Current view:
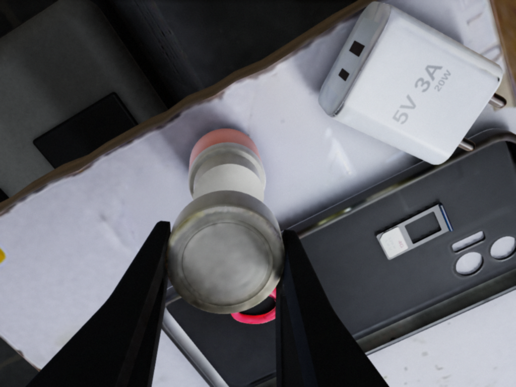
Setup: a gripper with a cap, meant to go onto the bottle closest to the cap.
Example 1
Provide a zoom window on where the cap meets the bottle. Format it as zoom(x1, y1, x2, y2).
zoom(110, 120, 340, 350)
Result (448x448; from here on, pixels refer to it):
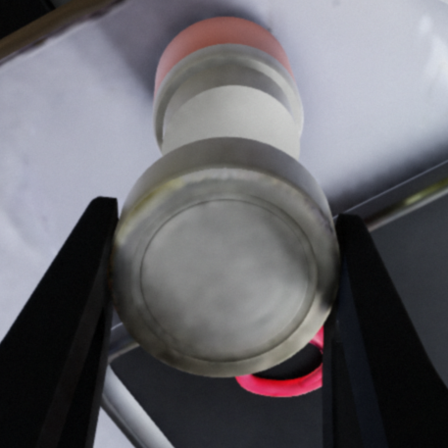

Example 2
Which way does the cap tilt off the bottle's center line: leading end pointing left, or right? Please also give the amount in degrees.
3 degrees right

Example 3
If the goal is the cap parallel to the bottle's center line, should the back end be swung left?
No

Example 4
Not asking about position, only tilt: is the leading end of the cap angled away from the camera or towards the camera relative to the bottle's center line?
Away

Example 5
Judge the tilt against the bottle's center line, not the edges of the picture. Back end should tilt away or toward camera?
away

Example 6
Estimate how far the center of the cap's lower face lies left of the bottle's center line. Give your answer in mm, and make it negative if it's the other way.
+1.9

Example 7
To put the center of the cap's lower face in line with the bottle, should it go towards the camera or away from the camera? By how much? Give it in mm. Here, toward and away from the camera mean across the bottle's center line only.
0.3 mm away

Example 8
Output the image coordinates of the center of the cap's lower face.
[226, 239]

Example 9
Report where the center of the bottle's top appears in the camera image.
[231, 150]

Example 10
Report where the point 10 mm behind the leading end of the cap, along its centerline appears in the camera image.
[224, 272]

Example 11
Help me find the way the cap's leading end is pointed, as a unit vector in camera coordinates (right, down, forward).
[-0.04, -0.35, 0.94]

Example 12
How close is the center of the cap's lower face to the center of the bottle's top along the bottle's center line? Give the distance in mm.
28.8 mm

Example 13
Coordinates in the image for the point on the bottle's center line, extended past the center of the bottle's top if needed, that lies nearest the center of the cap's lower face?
[239, 240]

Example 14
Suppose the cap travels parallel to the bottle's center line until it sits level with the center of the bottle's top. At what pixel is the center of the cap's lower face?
[220, 150]
